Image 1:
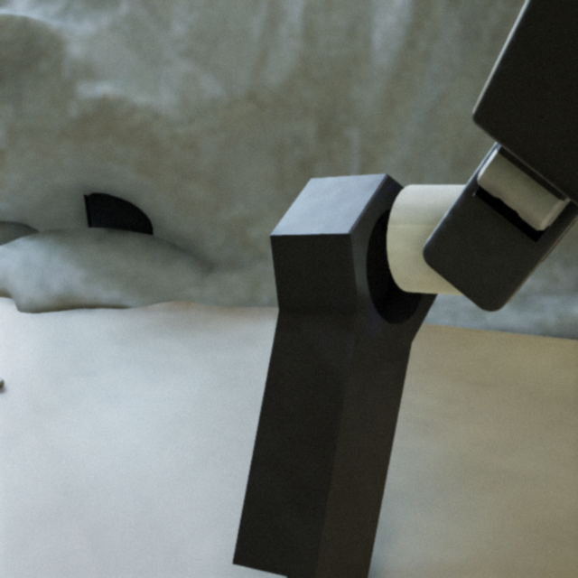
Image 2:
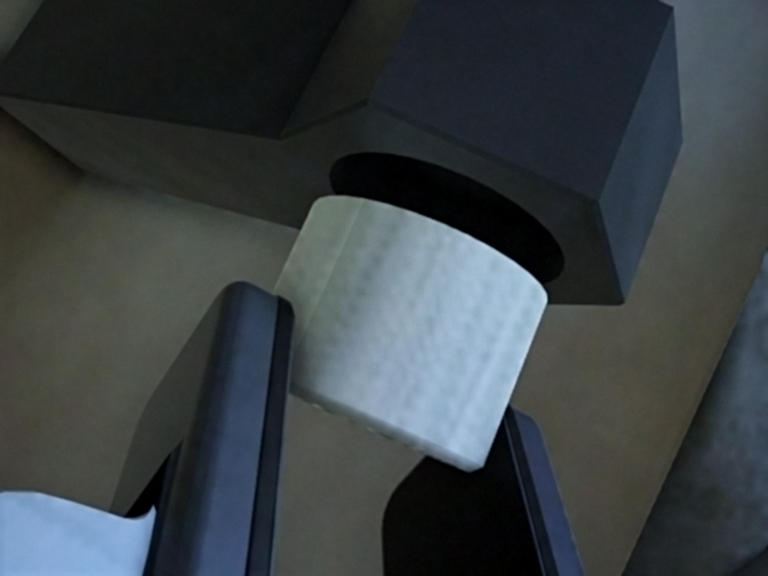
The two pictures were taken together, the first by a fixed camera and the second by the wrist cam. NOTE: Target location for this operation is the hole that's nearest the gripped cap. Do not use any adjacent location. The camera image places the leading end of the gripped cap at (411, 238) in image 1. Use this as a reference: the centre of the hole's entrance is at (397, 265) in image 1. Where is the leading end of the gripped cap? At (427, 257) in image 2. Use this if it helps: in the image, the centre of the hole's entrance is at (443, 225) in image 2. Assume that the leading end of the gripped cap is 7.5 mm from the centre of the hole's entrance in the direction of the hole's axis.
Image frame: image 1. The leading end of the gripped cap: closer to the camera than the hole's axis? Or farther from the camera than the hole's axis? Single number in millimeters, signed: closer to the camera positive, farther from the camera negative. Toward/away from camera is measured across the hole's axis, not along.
6.2

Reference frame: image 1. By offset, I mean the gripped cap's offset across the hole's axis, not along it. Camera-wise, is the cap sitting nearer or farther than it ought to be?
nearer

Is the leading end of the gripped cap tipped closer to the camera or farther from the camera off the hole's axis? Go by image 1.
closer

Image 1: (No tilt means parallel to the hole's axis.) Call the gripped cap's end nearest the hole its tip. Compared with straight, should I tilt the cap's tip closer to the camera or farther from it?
Farther from the camera.

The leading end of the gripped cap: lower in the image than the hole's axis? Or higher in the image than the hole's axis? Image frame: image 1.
higher

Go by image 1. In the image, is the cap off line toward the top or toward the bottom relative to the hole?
Toward the top

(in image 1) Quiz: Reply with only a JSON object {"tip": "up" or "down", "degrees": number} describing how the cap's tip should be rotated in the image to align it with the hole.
{"tip": "down", "degrees": 3}

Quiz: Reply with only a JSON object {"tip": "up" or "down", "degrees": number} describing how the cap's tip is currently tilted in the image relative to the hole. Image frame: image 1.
{"tip": "up", "degrees": 3}
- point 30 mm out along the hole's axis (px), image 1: (508, 265)
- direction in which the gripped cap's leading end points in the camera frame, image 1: [-0.84, -0.06, 0.54]
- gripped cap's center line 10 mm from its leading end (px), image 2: (389, 345)
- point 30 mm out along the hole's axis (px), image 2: (337, 463)
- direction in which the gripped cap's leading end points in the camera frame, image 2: [0.39, -0.90, 0.19]
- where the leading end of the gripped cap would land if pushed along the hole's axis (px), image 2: (454, 196)
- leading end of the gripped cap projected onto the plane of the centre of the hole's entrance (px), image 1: (384, 239)

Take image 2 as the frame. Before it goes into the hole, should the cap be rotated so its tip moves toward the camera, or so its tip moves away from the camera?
It should be rotated so its tip moves away from the camera.
